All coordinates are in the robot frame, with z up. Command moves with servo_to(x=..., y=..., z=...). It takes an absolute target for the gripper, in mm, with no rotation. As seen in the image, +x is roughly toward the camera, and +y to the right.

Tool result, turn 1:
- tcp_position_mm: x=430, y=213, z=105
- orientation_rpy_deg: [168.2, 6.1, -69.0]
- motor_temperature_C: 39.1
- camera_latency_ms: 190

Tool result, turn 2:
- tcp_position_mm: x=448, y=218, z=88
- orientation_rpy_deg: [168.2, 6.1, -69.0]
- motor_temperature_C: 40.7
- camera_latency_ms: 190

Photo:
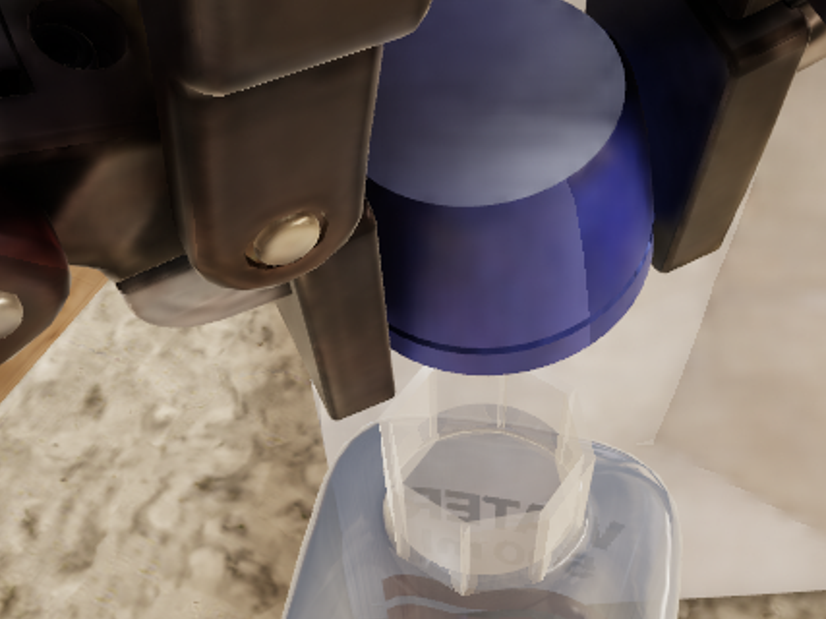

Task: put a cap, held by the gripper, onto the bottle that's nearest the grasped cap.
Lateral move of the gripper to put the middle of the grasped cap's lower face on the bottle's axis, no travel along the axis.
servo_to(x=453, y=217, z=88)

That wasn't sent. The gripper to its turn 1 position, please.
servo_to(x=430, y=213, z=105)
